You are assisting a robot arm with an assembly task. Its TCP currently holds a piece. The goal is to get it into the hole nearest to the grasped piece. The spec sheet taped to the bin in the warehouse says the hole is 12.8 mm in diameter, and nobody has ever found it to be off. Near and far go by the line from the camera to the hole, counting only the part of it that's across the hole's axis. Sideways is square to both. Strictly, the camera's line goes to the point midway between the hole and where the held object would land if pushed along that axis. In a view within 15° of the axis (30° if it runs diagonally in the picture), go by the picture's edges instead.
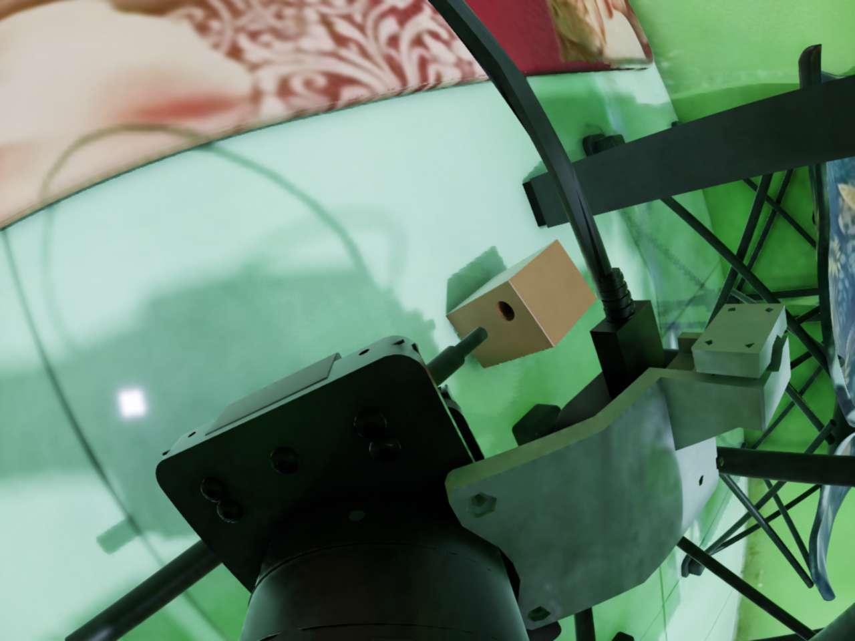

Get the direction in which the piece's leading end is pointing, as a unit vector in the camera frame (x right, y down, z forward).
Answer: [0.66, -0.48, 0.58]

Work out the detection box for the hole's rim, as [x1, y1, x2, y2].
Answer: [495, 301, 514, 320]

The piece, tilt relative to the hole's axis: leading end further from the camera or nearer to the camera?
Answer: further

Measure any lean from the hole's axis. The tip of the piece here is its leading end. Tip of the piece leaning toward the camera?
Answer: No

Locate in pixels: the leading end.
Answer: x=482, y=332

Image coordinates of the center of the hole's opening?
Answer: x=505, y=311

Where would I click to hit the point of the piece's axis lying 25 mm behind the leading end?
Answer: x=452, y=357

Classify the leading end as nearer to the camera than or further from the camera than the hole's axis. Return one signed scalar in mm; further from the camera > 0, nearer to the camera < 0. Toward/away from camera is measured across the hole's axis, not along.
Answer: -2.0

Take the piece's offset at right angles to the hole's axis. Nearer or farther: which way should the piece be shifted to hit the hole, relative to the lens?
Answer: Farther

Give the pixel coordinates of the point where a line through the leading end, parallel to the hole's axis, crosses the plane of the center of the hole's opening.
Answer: x=507, y=310

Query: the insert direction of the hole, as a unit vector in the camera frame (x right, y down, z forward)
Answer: [0.69, -0.54, 0.49]

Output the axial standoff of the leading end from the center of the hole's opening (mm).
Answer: 22.1

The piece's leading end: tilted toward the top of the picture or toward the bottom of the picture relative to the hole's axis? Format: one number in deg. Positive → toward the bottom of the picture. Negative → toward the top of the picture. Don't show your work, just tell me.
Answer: 1
